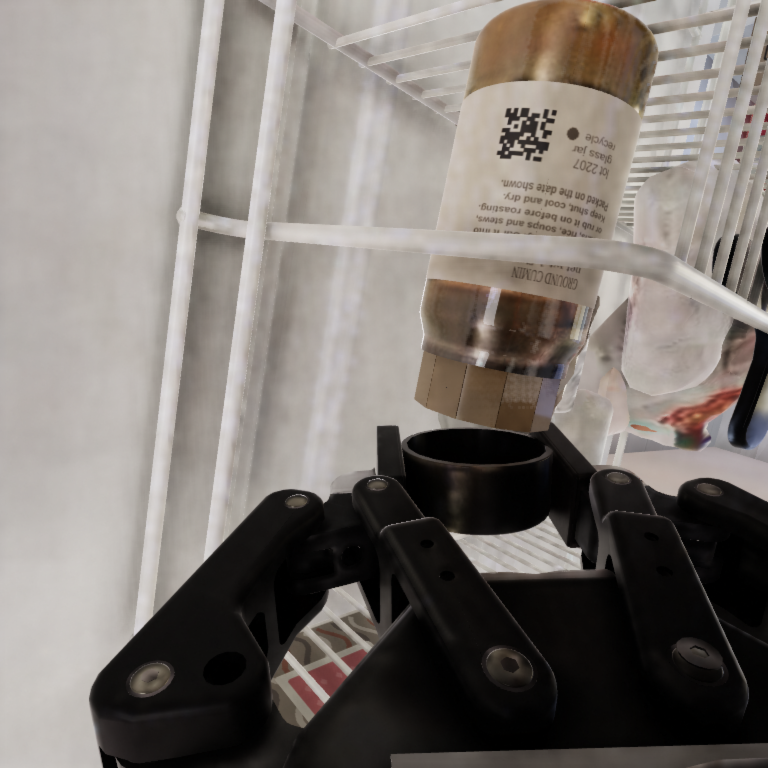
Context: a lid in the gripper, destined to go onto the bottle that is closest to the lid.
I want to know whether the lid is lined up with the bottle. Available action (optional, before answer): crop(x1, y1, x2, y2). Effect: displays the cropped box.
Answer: crop(360, 310, 630, 580)
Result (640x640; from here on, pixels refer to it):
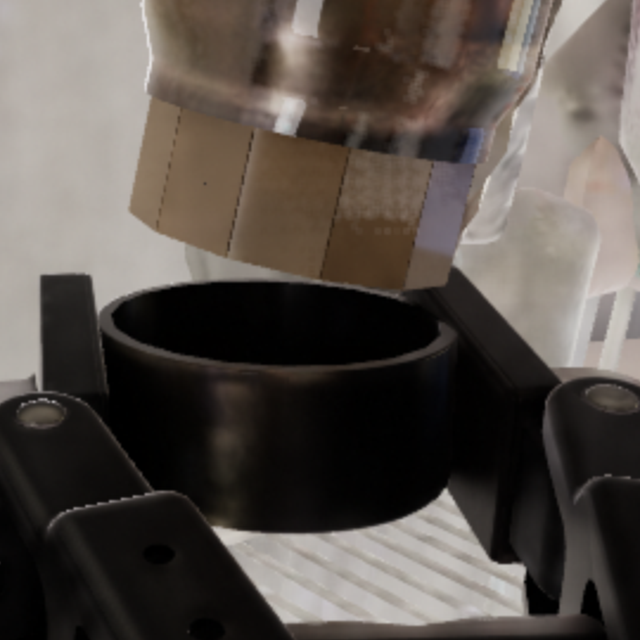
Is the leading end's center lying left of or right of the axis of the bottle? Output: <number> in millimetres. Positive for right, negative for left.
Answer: 0.4
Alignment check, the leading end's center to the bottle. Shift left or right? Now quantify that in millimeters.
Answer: 0.4 mm left
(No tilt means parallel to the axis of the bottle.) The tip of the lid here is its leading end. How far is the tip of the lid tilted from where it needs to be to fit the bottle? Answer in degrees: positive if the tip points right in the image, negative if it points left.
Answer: -11°
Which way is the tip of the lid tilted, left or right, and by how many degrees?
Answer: Left, 11 degrees
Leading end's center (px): [272, 318]
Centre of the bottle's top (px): [285, 241]
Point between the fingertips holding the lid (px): [239, 328]
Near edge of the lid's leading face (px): [262, 371]
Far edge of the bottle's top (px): [291, 218]
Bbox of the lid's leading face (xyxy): [96, 277, 456, 372]
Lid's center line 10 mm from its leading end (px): [271, 395]
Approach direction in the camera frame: [0.18, -0.97, -0.16]
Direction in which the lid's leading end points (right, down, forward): [-0.01, -0.99, -0.15]
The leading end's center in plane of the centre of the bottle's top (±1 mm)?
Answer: No
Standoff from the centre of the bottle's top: 10.2 mm
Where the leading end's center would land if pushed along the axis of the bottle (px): [289, 238]
